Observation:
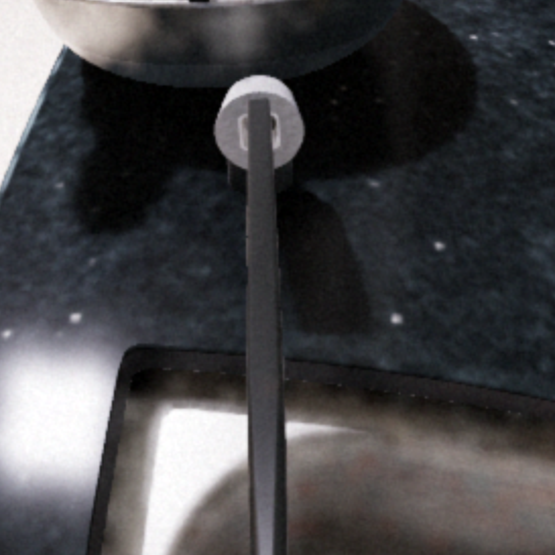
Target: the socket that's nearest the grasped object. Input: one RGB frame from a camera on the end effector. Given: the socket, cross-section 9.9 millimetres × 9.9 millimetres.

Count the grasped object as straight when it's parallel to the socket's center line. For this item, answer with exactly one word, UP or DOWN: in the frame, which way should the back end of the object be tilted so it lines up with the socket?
UP

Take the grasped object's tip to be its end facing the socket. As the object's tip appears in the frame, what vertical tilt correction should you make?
Tip tilted down

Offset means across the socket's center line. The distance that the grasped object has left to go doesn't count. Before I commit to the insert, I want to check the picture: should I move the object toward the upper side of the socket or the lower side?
Move it toward the lower side in the picture.
